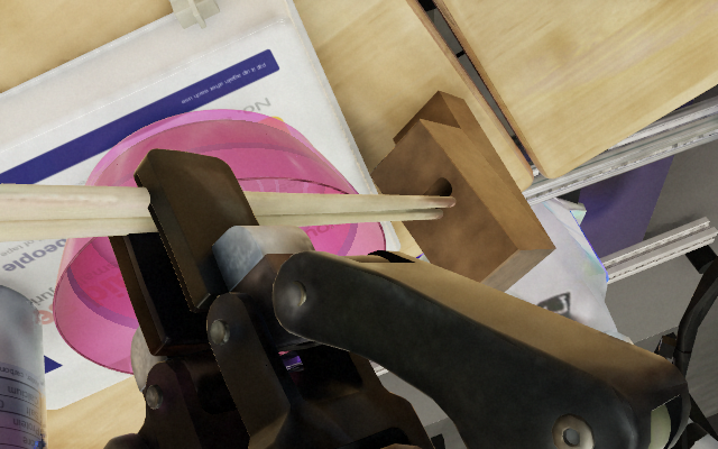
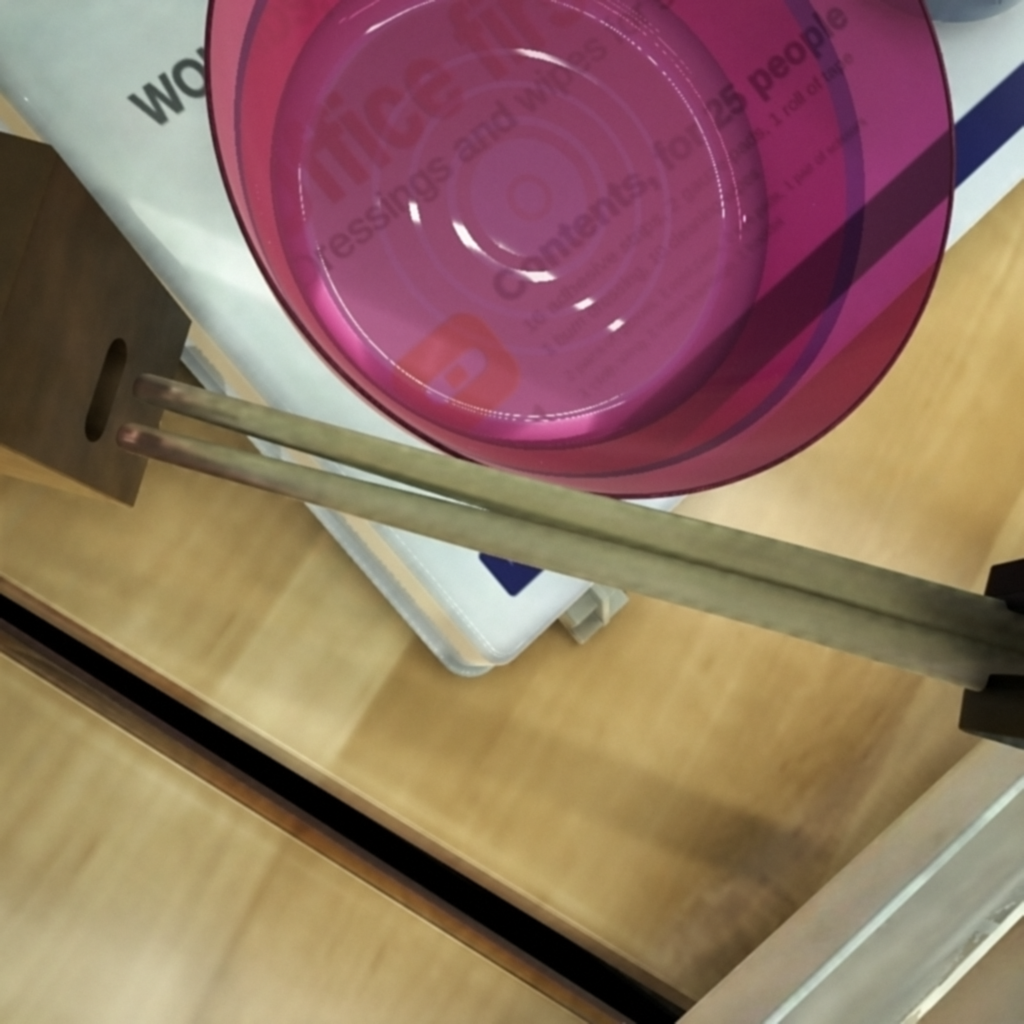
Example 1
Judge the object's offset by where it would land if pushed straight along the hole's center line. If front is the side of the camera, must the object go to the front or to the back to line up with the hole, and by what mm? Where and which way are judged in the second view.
To the back, 9.9 mm.

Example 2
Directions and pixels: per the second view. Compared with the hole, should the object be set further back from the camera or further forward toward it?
Further back

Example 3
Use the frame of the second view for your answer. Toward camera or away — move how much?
9.9 mm away from the camera.

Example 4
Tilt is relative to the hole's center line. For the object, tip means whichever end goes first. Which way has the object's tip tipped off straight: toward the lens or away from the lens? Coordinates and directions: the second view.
Away from the lens, by 3°.

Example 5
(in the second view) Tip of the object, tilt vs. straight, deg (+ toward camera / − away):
-3°

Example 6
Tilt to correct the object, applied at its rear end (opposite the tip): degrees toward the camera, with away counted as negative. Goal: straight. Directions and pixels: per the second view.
-3°

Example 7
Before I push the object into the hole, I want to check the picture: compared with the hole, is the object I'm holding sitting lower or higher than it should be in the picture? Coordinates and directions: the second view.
lower

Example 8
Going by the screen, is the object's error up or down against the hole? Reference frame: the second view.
The error is down on the screen.
